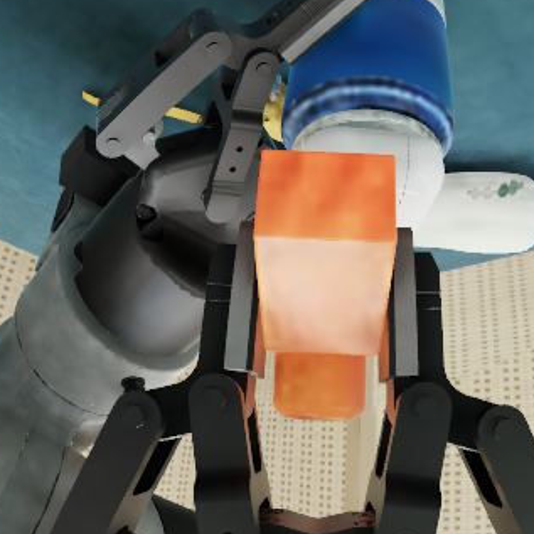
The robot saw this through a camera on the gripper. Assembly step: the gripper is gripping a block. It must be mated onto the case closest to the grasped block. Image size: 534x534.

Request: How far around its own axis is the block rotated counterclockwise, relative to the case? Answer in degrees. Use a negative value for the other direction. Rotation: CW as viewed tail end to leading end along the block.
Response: 4

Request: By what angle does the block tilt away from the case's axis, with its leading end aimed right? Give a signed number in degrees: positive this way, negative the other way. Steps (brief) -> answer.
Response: Leading end at (327, 201)
50 mm back along its center line: (320, 387)
If it were straight, that would be at (317, 386)
The difference has a component of 2.0 px right
At about 4.1 px/mm, that's 2.0 / 4.1 = 0.5 mm
Its tail end leans asin(0.5 / 50) = 1° that way, so its leading end points left
Answer: -1

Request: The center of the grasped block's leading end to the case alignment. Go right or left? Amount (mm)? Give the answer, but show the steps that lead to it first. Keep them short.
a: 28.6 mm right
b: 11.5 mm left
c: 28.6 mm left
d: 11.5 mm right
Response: Leading end at (327, 201), case at (365, 218)
Gap along the axis ≈ 7.2 mm
Pushed straight on, it lands at (328, 179)
Its miss has a component of 37.8 px left
Scale that way ≈ 3.3 px/mm
Offset = 37.8 / 3.3 = 11.5 mm
Answer: d

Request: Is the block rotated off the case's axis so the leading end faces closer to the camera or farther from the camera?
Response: closer

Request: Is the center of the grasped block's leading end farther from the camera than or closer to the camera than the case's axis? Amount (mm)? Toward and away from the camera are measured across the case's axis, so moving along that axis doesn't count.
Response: closer, 24.1 mm

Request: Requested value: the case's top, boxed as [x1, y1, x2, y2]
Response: [310, 182, 432, 246]

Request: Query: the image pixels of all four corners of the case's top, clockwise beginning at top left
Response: (317, 182), (432, 192), (403, 246), (310, 239)

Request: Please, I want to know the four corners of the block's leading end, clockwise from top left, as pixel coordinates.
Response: (261, 148), (396, 153), (370, 236), (282, 232)

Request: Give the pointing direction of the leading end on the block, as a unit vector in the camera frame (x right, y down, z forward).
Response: [0.02, -0.92, 0.38]

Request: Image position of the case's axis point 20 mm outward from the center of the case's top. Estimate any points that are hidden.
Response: (364, 276)
